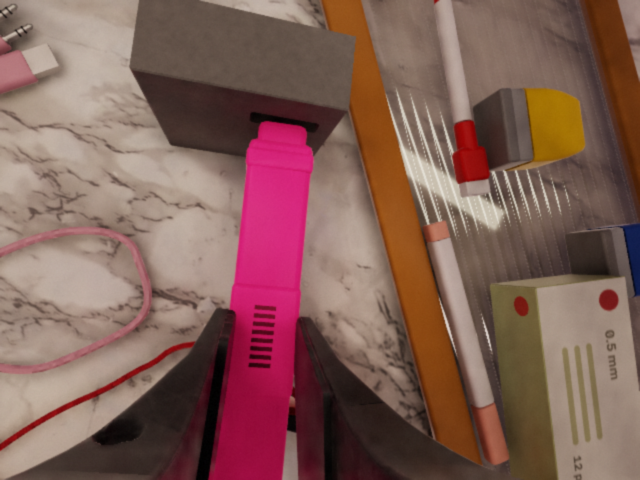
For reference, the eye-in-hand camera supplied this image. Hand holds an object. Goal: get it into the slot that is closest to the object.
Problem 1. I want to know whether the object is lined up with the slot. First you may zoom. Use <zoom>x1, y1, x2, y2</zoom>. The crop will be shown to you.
<zoom>180, 70, 470, 360</zoom>
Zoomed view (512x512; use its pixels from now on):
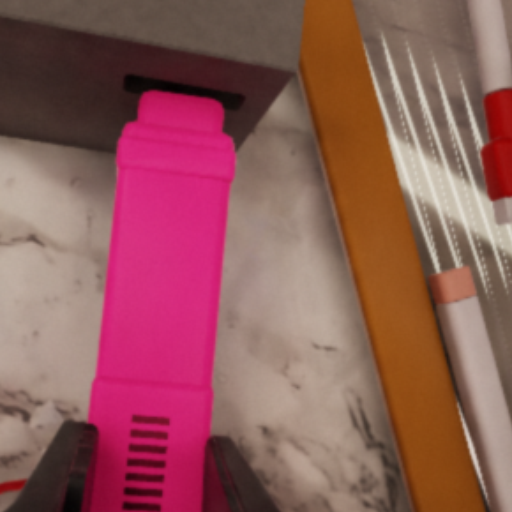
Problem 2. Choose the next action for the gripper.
Turn the object 4° clockwise, as seen from its tail end. Move the object 1.8 mm to the near side. Then slide it straight in.
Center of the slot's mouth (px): (184, 93)
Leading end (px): (182, 96)
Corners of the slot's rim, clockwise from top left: (124, 73), (247, 95), (237, 111), (122, 91)
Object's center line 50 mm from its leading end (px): (161, 312)
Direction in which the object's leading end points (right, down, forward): [0.09, -0.99, 0.10]
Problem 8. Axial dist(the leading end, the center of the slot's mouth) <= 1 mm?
Yes
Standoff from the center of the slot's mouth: 0.1 mm
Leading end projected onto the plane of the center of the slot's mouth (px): (183, 96)
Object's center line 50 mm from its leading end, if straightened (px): (159, 312)
